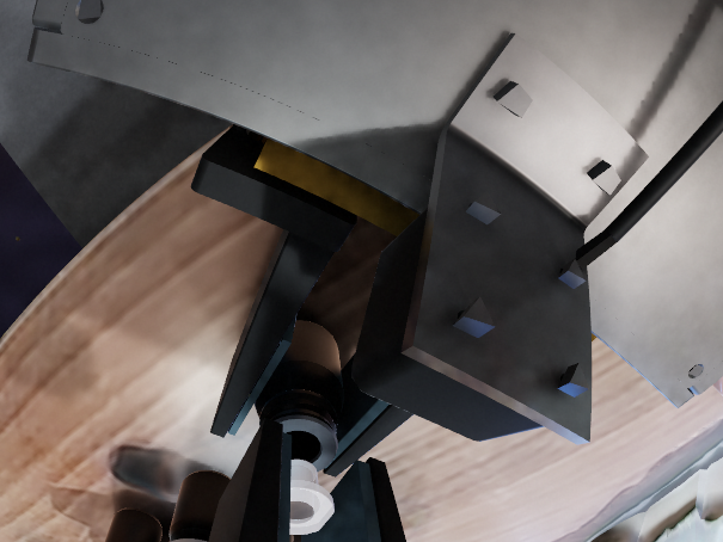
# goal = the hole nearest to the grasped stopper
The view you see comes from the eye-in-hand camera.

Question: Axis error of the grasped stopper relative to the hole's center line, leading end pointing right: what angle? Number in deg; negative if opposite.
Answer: 0
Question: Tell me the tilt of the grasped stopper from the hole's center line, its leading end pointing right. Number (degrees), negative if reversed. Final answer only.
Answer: 0
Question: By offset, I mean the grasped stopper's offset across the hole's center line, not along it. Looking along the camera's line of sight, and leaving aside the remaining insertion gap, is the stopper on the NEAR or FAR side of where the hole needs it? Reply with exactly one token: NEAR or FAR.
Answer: FAR
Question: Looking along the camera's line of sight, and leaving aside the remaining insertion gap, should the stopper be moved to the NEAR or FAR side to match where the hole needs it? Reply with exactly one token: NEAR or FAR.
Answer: NEAR
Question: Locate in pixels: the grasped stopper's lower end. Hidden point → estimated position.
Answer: (296, 473)
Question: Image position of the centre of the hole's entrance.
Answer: (298, 449)
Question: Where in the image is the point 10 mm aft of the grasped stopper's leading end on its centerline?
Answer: (296, 504)
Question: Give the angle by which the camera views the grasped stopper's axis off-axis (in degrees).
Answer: 46°
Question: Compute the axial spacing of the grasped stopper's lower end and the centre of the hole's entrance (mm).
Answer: 2.4 mm
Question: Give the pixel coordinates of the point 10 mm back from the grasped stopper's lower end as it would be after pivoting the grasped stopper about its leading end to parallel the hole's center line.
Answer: (296, 504)
